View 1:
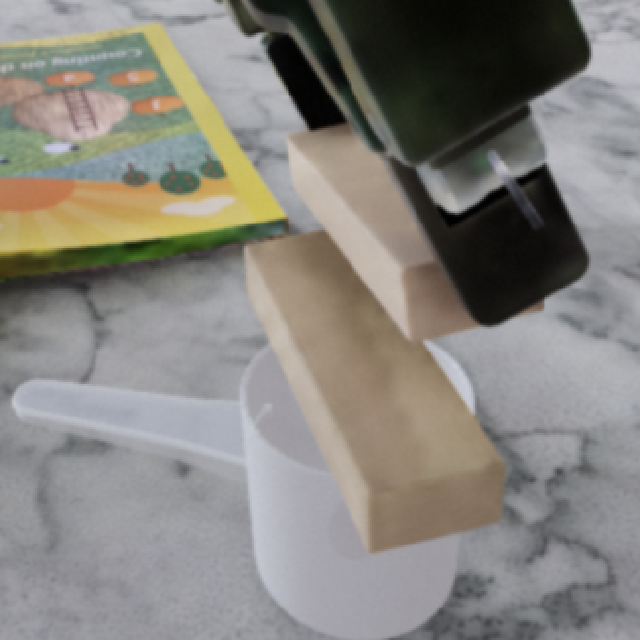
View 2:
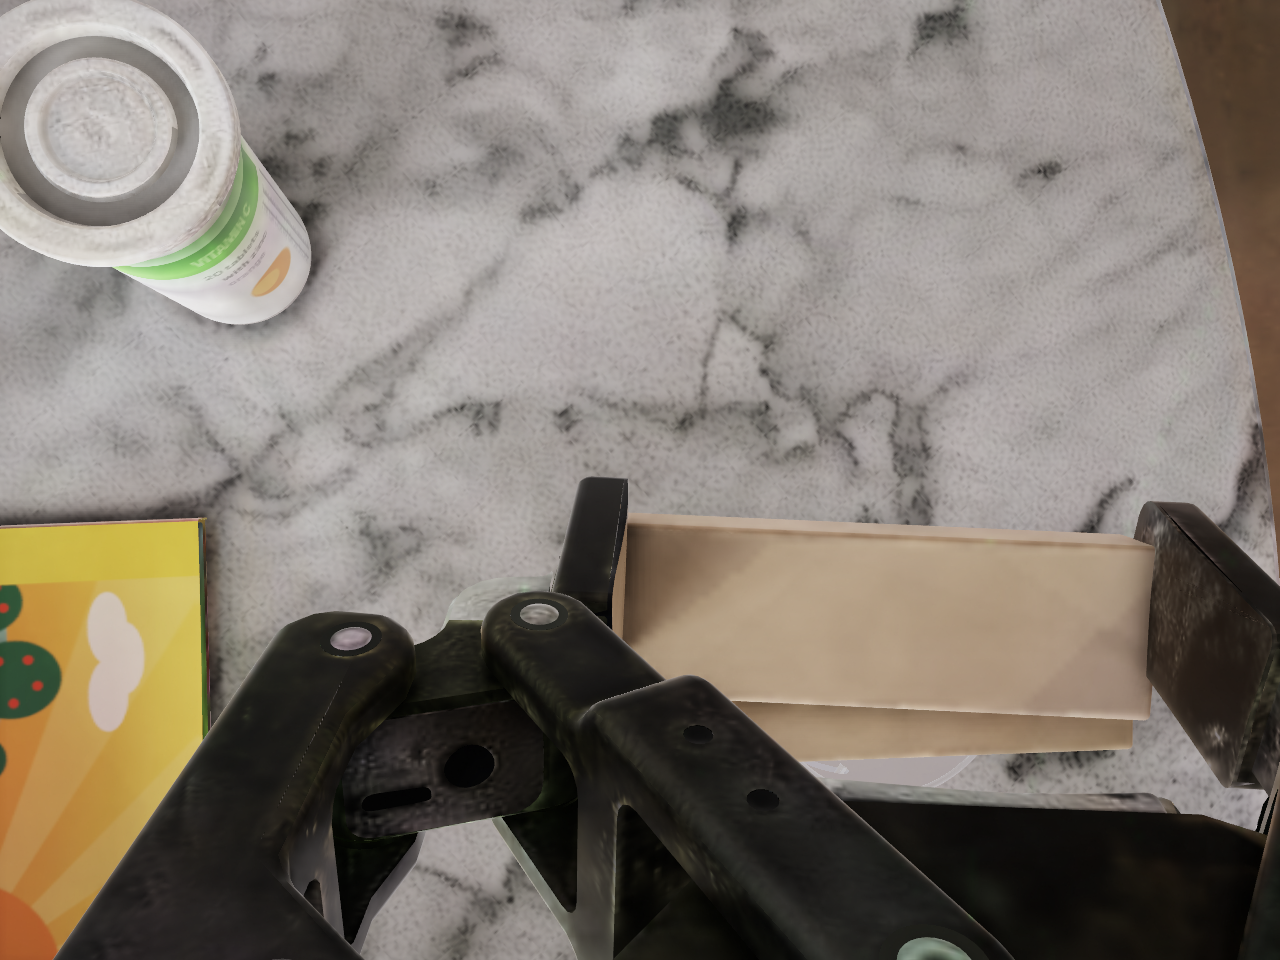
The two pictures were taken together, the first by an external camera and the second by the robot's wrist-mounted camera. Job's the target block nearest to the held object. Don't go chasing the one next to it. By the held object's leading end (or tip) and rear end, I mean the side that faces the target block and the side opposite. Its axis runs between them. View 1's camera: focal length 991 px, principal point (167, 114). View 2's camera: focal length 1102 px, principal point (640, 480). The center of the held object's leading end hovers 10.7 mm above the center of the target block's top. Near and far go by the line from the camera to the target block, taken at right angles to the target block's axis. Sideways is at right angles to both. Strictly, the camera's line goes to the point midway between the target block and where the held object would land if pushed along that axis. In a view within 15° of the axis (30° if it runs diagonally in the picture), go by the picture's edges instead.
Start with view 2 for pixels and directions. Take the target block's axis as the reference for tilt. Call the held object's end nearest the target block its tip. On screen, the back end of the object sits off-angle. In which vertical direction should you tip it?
Up

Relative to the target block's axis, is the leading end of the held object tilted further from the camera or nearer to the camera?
Further

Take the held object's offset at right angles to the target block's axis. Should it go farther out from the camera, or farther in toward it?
Farther out from the camera, 18.1 mm.

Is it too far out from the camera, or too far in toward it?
Too far in toward the camera, 18.1 mm.

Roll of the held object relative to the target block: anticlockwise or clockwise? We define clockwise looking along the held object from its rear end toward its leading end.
Clockwise
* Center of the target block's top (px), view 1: (354, 335)
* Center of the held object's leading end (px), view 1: (398, 240)
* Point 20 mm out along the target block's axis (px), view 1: (355, 251)
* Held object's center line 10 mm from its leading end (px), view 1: (392, 195)
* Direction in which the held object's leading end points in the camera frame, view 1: [0.19, 0.93, 0.30]
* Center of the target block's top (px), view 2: (921, 683)
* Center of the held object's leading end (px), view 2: (864, 602)
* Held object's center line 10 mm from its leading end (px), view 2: (877, 616)
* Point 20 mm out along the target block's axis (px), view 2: (977, 710)
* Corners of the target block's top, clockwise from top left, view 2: (692, 610), (1138, 605), (1136, 752), (691, 767)
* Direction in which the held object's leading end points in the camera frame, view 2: [0.03, -0.08, 1.00]
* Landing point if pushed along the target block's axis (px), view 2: (841, 594)
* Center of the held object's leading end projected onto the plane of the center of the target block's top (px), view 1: (397, 282)

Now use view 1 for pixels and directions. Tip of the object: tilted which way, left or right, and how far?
8° to the right

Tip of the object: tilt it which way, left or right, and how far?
8° to the left
